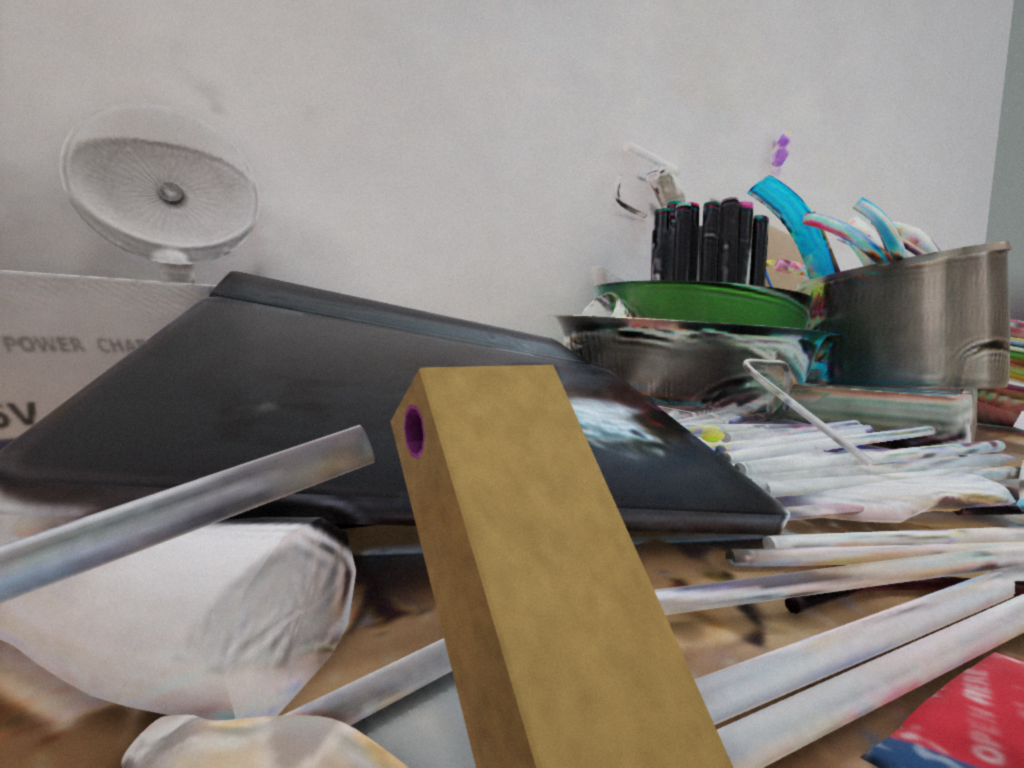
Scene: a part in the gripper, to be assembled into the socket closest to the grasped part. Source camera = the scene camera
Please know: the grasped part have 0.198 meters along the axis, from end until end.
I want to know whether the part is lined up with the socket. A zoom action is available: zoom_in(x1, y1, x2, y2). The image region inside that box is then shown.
zoom_in(200, 310, 550, 660)
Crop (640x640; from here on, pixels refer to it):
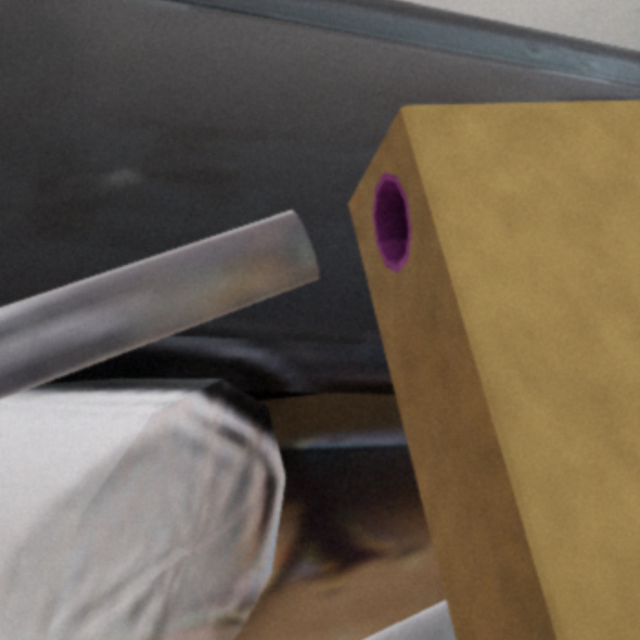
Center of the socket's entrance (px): [391, 222]
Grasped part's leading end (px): [306, 244]
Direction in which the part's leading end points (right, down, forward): [0.84, -0.29, 0.46]
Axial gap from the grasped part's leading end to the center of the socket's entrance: 6.7 mm
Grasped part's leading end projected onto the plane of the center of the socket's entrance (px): [373, 236]

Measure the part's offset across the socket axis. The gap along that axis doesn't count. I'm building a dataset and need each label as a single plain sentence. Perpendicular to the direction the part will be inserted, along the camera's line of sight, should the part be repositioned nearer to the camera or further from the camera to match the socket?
It should be repositioned nearer to the camera.

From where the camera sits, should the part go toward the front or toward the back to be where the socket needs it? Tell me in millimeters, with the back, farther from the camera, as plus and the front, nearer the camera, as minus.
-5.1 mm

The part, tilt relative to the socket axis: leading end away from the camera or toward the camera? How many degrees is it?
7° toward

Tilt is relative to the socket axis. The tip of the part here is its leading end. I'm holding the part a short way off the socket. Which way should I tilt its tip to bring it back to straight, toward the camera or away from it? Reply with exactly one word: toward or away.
away

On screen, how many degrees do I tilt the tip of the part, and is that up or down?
14°, down
